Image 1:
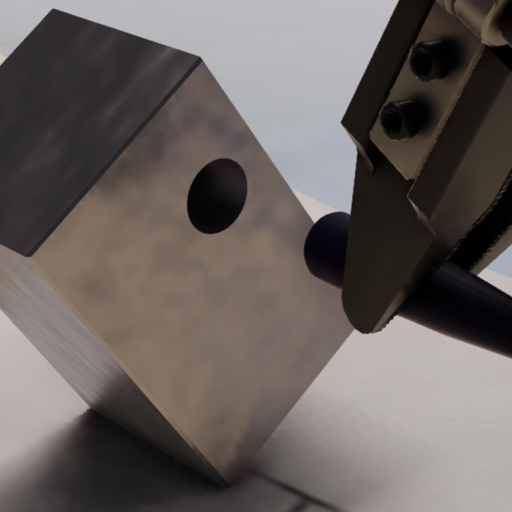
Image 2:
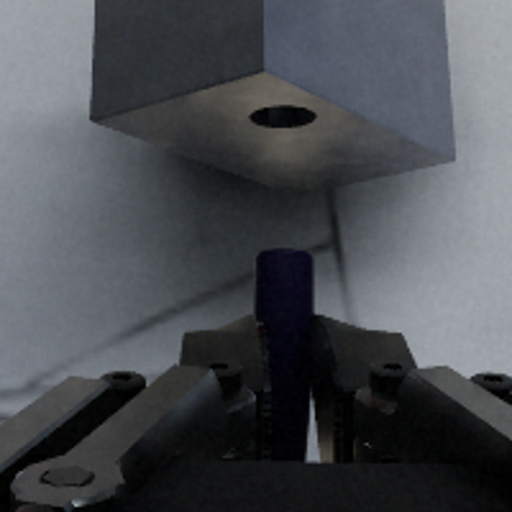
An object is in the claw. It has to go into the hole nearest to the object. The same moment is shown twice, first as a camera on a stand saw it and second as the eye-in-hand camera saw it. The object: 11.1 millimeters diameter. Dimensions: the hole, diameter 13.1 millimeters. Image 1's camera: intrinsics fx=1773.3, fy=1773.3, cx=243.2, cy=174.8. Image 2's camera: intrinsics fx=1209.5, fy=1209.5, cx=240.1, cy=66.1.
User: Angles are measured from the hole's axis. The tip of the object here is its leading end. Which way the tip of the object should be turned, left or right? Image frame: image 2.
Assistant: It should be turned to the left.
